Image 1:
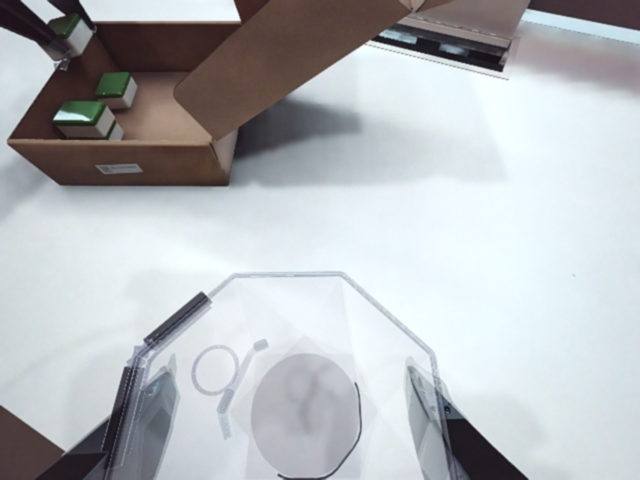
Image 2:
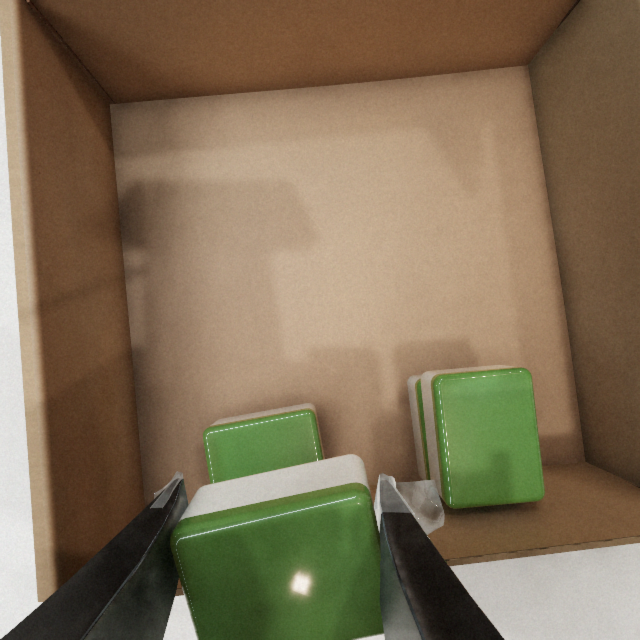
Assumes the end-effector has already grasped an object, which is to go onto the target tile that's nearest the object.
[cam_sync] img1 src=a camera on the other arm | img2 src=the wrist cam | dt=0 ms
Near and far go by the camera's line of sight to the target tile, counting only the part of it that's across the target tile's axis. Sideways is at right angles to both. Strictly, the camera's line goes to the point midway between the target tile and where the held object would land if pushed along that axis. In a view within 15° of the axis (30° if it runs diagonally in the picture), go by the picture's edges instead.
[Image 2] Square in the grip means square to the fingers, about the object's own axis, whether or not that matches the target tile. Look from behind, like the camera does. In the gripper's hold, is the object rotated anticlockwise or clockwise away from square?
It's rotated anticlockwise by 13 degrees.

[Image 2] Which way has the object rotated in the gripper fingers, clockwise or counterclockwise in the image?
Counterclockwise

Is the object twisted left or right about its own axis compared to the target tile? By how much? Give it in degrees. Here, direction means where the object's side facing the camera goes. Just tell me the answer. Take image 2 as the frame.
left, 3 degrees

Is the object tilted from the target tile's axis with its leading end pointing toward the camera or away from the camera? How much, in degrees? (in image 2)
toward, 9 degrees
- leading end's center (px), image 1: [75, 48]
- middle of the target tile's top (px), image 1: [111, 82]
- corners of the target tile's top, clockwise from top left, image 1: [103, 72], [129, 71], [120, 93], [92, 94]
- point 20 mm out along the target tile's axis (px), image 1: [100, 66]
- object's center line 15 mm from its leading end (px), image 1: [62, 33]
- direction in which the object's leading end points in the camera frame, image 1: [0.17, 0.49, 0.85]
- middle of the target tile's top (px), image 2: [264, 463]
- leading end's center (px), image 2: [292, 524]
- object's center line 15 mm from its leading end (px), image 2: [286, 564]
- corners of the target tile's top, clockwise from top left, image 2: [200, 430], [314, 410], [328, 496], [214, 516]
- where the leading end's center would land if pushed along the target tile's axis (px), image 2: [300, 469]
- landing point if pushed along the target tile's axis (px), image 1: [104, 89]
